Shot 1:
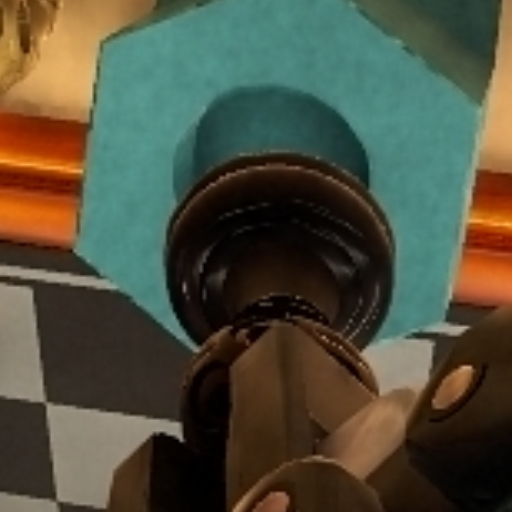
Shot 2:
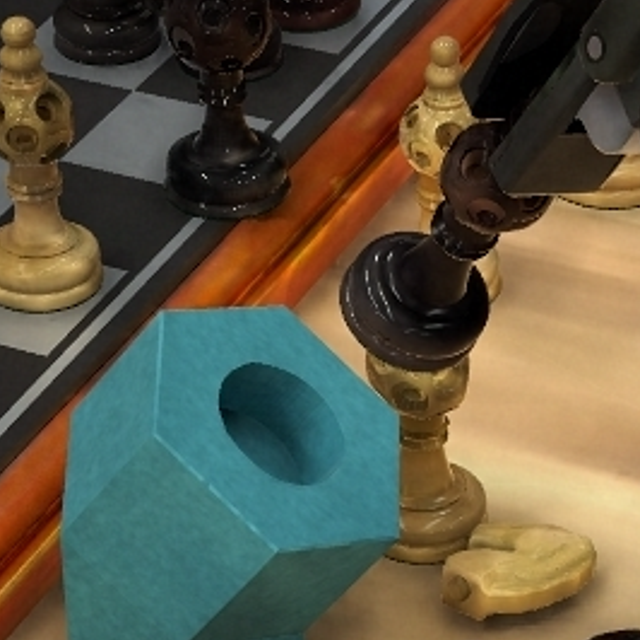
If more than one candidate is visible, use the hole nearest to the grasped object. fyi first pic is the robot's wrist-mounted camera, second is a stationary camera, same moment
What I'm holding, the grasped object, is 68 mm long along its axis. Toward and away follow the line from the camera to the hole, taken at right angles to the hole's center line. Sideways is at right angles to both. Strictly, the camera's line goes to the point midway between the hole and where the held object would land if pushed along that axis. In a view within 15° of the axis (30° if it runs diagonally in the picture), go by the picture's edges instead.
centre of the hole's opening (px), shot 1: (270, 182)
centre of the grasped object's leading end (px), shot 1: (278, 255)
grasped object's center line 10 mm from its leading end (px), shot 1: (279, 288)
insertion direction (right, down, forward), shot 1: [0.23, -0.19, 0.95]
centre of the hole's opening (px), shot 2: (281, 423)
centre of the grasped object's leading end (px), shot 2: (406, 313)
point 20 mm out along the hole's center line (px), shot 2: (336, 366)
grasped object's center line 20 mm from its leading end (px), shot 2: (448, 251)
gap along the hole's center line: 47.7 mm
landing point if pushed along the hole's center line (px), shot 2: (272, 453)
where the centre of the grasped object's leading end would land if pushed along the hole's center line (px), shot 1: (330, 174)
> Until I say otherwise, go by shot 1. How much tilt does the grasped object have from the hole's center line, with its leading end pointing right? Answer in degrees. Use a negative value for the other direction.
-9
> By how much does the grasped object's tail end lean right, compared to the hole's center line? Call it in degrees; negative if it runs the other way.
9
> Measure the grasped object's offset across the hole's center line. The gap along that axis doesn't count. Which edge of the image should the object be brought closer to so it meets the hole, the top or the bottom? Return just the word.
bottom
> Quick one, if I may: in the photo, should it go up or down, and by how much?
Down, 1.6 mm
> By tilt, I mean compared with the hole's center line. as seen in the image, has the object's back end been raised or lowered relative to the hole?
it's been lowered.
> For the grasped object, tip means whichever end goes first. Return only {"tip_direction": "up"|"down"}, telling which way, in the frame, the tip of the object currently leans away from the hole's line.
{"tip_direction": "up"}
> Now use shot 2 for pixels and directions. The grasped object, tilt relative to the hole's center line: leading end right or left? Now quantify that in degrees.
7° right
